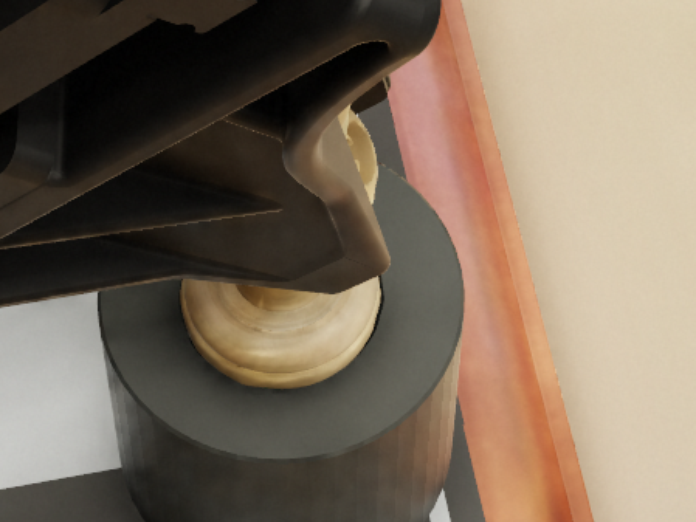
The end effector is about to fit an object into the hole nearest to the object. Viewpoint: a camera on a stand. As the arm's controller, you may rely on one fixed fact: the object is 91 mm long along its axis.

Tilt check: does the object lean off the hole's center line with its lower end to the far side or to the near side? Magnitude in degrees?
far side, 5°
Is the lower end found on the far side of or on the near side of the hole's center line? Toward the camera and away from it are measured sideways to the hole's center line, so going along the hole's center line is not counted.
near side
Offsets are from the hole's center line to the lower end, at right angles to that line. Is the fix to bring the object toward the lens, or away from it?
Away from the lens, 1.6 mm.
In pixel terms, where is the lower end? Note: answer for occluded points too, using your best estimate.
(279, 299)
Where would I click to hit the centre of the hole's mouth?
(280, 294)
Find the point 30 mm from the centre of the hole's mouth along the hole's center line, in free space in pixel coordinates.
(277, 198)
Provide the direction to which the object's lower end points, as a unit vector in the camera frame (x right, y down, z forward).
[0.00, 0.39, 0.92]
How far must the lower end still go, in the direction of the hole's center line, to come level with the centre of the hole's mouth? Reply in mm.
1.5 mm
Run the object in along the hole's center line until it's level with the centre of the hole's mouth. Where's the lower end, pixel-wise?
(280, 303)
